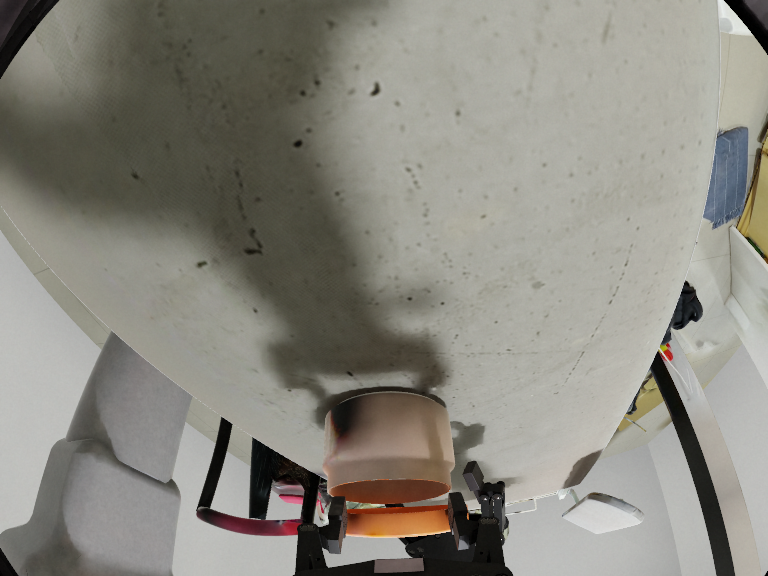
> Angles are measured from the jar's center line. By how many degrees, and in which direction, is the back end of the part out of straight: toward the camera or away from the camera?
12.2°, away from the camera
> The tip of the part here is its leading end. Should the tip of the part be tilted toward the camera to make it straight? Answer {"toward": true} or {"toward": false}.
{"toward": false}
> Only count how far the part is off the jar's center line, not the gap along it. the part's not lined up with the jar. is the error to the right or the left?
to the right
